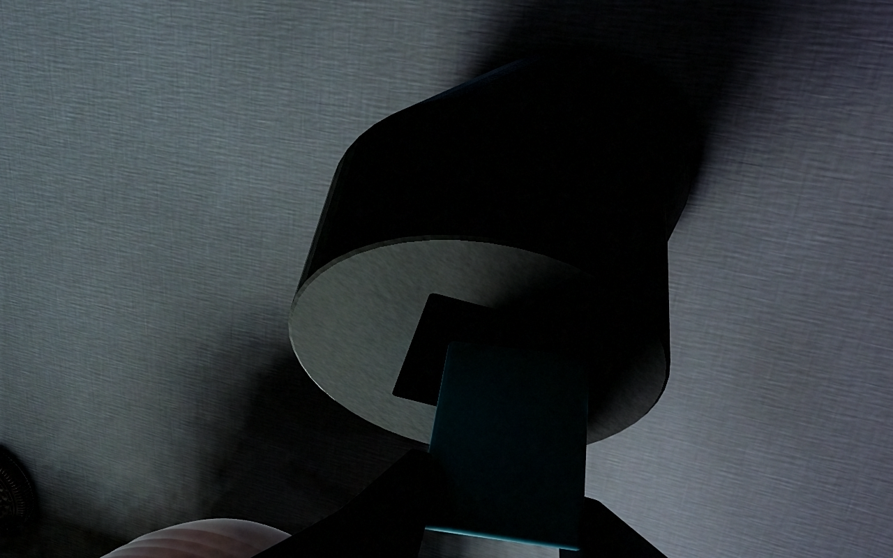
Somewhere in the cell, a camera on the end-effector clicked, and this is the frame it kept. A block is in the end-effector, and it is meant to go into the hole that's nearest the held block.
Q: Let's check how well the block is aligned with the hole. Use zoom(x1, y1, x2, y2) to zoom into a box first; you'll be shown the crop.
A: zoom(280, 88, 750, 558)
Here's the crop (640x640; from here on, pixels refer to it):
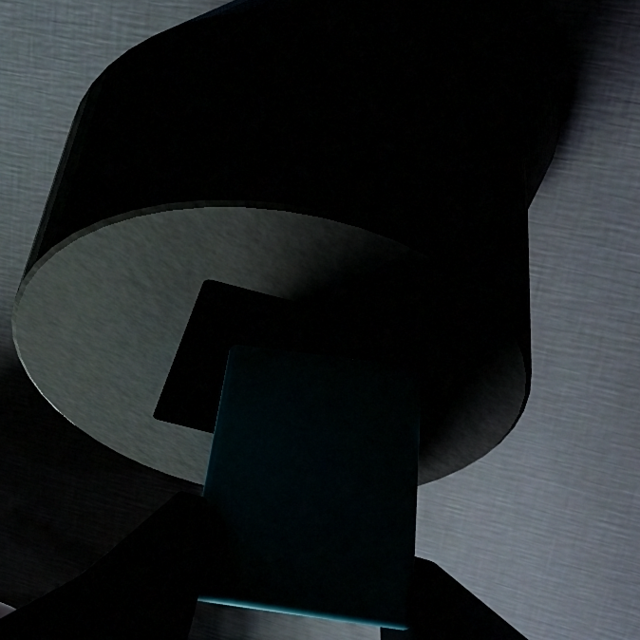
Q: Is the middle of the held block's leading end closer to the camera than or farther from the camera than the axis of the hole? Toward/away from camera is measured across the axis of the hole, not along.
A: farther
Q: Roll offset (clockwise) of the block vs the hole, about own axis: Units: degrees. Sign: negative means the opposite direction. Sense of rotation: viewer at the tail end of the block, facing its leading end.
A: -13
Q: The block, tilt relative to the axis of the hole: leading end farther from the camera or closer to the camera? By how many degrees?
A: 3 degrees farther
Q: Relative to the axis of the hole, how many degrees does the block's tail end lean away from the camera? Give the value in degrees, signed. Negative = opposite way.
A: -3
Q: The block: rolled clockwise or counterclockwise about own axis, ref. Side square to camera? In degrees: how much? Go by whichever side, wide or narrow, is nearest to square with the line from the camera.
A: 0 degrees
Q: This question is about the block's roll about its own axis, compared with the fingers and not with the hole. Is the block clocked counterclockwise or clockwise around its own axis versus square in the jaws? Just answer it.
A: counterclockwise
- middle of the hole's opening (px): [264, 377]
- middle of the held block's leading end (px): [316, 430]
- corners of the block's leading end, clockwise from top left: [230, 340], [423, 364], [390, 508], [227, 486]
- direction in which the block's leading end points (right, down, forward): [0.15, -0.73, 0.67]
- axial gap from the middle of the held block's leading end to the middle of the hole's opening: 4 mm
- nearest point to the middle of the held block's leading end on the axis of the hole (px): [261, 400]
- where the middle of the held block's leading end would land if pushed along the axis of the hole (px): [319, 407]
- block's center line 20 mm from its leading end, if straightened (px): [303, 545]
